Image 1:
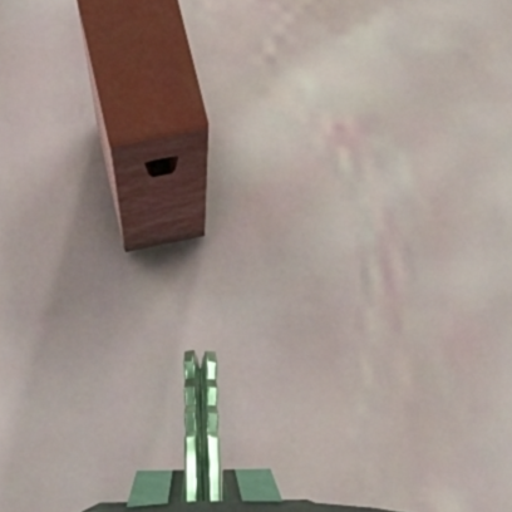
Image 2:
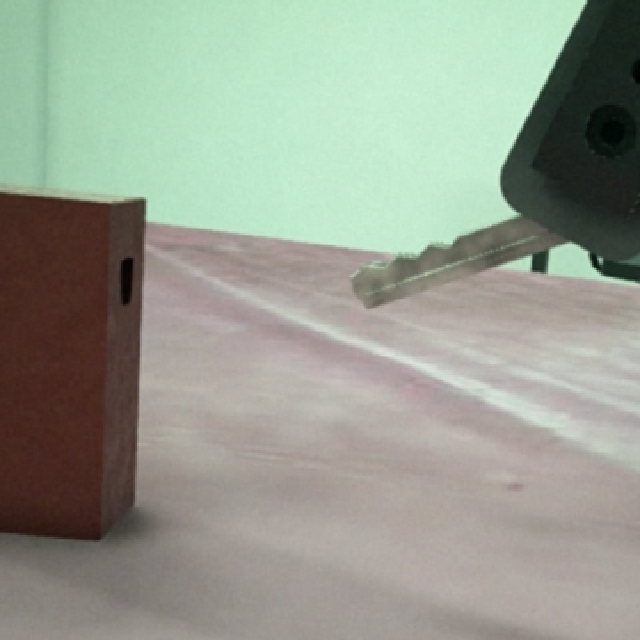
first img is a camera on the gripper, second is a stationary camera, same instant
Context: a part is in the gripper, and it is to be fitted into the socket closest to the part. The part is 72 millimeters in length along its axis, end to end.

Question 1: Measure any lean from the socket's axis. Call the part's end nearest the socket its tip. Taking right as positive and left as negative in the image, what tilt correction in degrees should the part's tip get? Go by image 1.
-9°
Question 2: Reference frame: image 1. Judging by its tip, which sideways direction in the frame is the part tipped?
Right
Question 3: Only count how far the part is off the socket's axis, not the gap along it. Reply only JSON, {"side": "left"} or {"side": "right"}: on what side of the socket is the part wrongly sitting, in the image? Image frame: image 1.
{"side": "left"}
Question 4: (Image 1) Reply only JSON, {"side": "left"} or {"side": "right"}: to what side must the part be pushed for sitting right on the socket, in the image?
{"side": "right"}
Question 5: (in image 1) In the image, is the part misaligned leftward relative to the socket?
Yes
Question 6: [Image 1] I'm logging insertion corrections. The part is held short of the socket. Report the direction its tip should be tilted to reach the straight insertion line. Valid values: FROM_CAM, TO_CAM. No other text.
TO_CAM
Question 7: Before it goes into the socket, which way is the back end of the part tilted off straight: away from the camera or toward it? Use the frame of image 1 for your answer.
The back end is tilted 26° toward the camera.
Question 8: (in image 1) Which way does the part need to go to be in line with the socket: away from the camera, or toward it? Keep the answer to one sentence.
It needs to go away from the camera.
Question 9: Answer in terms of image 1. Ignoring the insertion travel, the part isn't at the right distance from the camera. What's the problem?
It's too close to the camera.
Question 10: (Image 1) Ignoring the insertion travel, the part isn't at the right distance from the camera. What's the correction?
Move it farther from the camera.
